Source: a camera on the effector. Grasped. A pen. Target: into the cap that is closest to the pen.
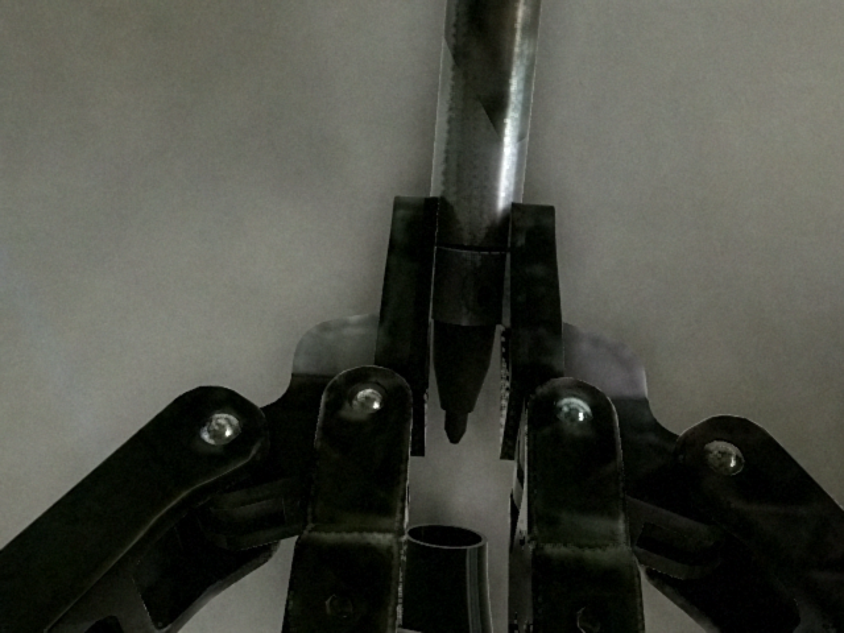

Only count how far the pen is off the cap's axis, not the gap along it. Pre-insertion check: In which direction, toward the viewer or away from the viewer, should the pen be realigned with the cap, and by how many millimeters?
Away from the viewer, 2.9 mm
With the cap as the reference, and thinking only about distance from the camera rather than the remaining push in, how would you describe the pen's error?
Closer to the camera than the target
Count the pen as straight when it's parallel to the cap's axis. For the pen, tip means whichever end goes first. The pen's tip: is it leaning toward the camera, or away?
away
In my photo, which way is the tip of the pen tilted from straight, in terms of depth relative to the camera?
Away from the camera
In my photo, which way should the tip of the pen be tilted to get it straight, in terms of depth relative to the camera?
Toward the camera
